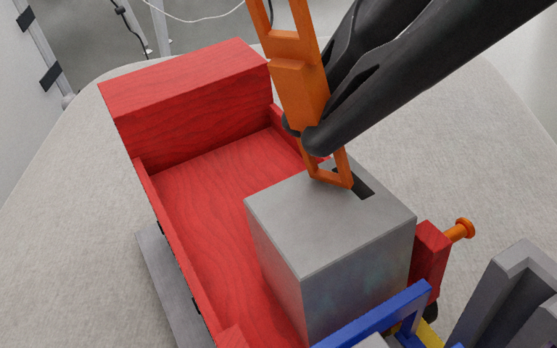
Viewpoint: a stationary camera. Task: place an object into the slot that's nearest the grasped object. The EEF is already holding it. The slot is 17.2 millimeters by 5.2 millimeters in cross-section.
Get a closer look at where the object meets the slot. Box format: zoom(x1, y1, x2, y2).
zoom(170, 10, 450, 290)
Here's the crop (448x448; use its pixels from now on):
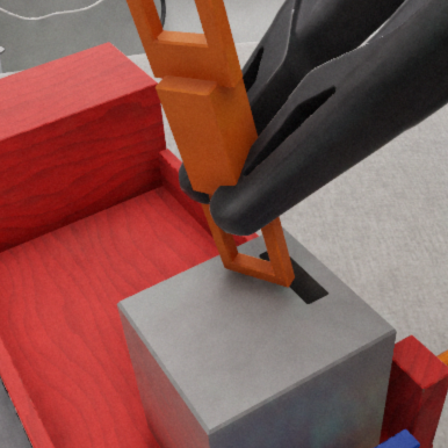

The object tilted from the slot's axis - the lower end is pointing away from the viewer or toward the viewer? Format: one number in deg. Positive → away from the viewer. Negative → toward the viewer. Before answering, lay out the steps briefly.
If it were straight, the object would be seen about 46° from end-on
It's seen about 42° from end-on
Its top leans 46 - 42 = 4° toward the viewer, so its lower end points away from the viewer
Answer: 4

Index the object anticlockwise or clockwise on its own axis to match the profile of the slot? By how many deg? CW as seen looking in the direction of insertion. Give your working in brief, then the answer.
Across its lower end, its midline runs from (227, 263) to (292, 282)
Matched to the slot, that would run from (238, 252) to (280, 294)
So it's rolled about 27° anticlockwise
Answer: Clockwise, 27 degrees

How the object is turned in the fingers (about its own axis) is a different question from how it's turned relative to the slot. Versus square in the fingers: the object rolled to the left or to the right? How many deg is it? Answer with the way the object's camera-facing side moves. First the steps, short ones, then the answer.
Across its lower end, its midline runs from (227, 263) to (292, 282)
Square in the fingers, that would run from (239, 252) to (280, 295)
So it's rolled about 28° to the right
Answer: Right, 28 degrees

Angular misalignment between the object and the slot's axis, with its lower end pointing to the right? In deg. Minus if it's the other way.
10

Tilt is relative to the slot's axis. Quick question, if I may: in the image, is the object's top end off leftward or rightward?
It is off 10° leftward.

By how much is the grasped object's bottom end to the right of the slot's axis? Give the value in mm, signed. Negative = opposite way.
-6.6

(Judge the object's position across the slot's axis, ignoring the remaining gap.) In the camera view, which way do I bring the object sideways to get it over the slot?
To the right

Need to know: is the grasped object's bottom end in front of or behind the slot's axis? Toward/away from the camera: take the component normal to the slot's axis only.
In front

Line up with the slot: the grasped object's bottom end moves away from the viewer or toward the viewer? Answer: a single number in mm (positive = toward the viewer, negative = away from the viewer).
-1.2
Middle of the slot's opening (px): (292, 273)
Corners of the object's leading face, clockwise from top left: (231, 258), (295, 277), (288, 288), (223, 268)
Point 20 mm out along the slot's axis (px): (292, 195)
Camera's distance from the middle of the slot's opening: 14.0 cm
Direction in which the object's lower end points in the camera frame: [0.29, 0.65, 0.71]
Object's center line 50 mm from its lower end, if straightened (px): (247, 35)
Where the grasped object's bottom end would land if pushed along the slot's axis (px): (259, 278)
